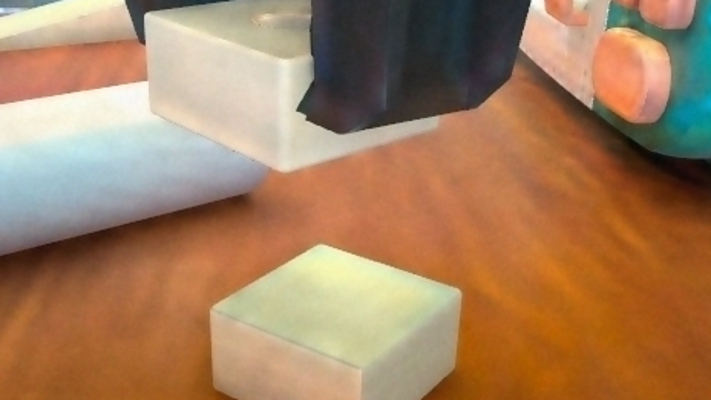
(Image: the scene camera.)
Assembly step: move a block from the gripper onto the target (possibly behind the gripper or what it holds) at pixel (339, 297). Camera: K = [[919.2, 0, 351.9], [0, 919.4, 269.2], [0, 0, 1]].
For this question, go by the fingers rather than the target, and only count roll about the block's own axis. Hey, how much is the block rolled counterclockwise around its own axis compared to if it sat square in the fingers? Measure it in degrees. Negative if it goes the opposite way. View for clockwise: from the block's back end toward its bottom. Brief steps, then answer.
Across its bottom, its midline runs from (209, 142) to (366, 103)
Square in the fingers, that would run from (206, 140) to (369, 104)
So it's rolled about 3° counterclockwise
Answer: 3
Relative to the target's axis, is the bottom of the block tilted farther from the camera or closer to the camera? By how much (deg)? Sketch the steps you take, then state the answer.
Bottom at (293, 121)
10 mm back along its center line: (294, 52)
If it were straight, that would be at (293, 52)
The difference has a component of 0.1 px closer to the camera
At about 1.77 px/mm, that's 0.1 / 1.77 = 0.1 mm
Its back end leans asin(0.1 / 10) = 1° that way, so its bottom points farther from the camera
Answer: 1° farther
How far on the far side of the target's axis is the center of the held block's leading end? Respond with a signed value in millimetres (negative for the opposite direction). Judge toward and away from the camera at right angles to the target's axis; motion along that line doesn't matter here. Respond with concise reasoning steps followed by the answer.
Bottom at (293, 121), target at (339, 297)
Gap along the axis ≈ 28.7 mm
Pushed straight on, it lands at (292, 294)
Its miss has a component of 1.9 px farther from the camera
Scale that way ≈ 3.03 px/mm
Offset = 1.9 / 3.03 = 0.6 mm
Answer: 0.6
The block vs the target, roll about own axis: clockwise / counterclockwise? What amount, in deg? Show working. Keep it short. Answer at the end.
Across its bottom, its midline runs from (209, 142) to (366, 103)
Matched to the target, that would run from (225, 148) to (350, 98)
So it's rolled about 12° clockwise
Answer: 12° clockwise
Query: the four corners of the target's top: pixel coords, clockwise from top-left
(204, 306), (319, 240), (466, 288), (364, 370)
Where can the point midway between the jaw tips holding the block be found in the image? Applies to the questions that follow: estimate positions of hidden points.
(309, 83)
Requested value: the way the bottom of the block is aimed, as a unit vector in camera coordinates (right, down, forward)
[-0.04, 0.89, 0.46]
